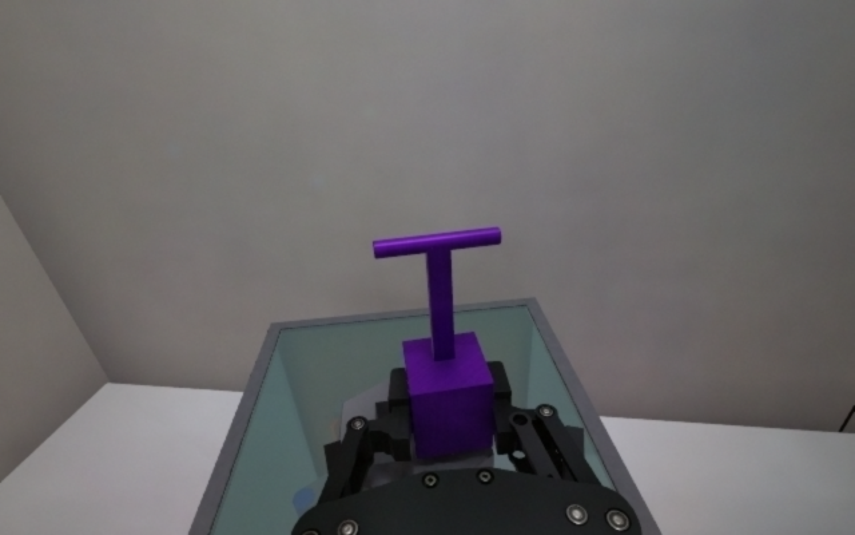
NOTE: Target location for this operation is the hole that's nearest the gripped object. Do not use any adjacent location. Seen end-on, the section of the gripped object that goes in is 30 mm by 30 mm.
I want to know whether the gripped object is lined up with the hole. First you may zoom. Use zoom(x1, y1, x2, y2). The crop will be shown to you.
zoom(240, 145, 630, 535)
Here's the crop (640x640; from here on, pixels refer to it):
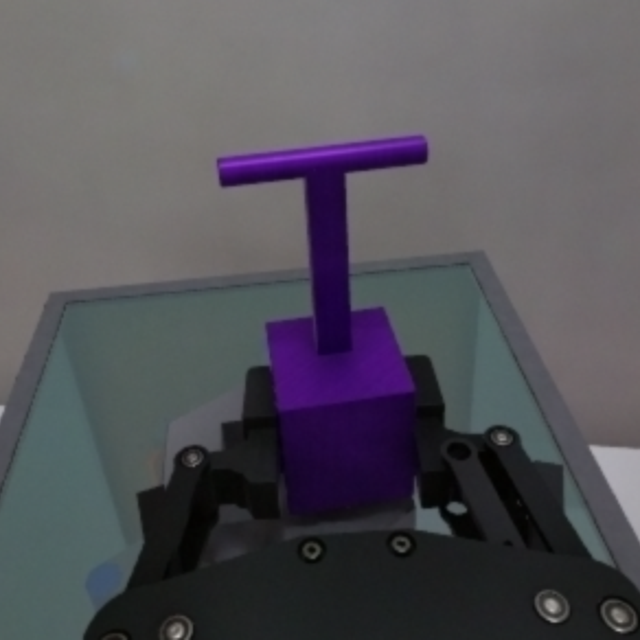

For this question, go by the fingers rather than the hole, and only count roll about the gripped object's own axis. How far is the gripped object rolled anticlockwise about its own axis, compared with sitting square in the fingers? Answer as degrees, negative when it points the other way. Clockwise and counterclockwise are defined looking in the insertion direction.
+6

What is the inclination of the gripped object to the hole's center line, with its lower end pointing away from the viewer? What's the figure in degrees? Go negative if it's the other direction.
-1

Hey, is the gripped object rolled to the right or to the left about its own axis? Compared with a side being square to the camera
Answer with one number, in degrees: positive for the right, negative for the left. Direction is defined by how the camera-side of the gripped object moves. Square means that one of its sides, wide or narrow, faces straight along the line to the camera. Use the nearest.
+8

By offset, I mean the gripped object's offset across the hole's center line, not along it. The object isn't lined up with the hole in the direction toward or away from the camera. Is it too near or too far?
Too near

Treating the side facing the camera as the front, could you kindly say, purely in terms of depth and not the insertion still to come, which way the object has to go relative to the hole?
Toward the back

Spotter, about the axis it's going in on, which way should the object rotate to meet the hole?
Clockwise

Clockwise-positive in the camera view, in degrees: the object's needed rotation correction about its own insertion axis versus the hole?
2°

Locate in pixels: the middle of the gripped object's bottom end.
(340, 456)

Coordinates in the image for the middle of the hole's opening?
(281, 461)

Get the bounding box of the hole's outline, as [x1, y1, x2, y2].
[220, 408, 351, 523]

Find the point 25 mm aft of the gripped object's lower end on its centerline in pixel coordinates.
(336, 382)

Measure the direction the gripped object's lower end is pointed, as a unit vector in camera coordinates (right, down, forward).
[0.06, 0.87, 0.49]

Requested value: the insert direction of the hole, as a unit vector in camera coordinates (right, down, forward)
[0.06, 0.87, 0.50]

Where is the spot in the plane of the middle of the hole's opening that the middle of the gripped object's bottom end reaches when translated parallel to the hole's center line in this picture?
(341, 468)

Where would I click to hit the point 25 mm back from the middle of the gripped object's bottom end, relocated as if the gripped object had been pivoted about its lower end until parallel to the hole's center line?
(336, 383)

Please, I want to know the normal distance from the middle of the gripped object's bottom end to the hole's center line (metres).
0.0158
